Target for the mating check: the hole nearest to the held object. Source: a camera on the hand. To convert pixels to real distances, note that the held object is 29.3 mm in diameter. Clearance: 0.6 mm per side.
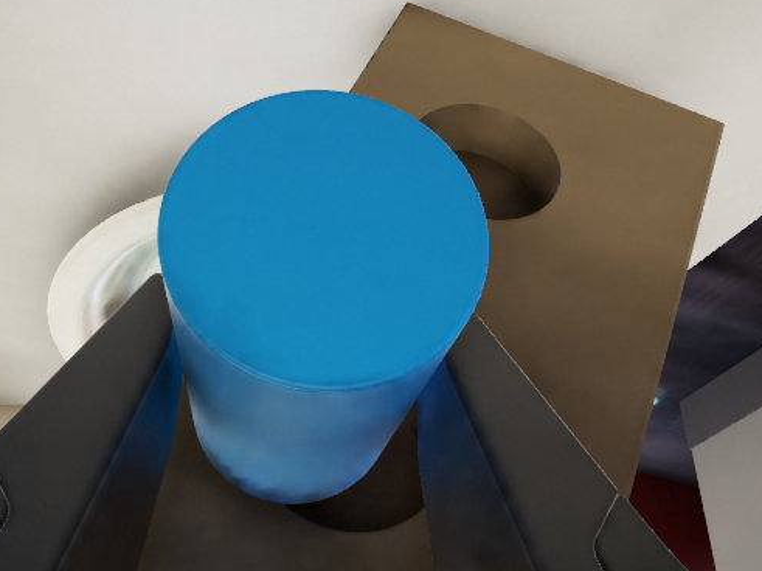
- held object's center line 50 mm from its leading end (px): [317, 272]
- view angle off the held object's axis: 15°
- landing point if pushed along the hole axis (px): [289, 422]
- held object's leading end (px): [293, 404]
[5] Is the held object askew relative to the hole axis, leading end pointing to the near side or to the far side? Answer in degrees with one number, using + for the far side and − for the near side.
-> 15
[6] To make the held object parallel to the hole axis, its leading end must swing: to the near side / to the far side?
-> near side
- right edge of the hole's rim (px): [448, 463]
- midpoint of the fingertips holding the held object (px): [323, 304]
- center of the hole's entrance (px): [351, 437]
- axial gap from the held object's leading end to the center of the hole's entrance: 5.5 mm
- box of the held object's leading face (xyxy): [193, 312, 391, 504]
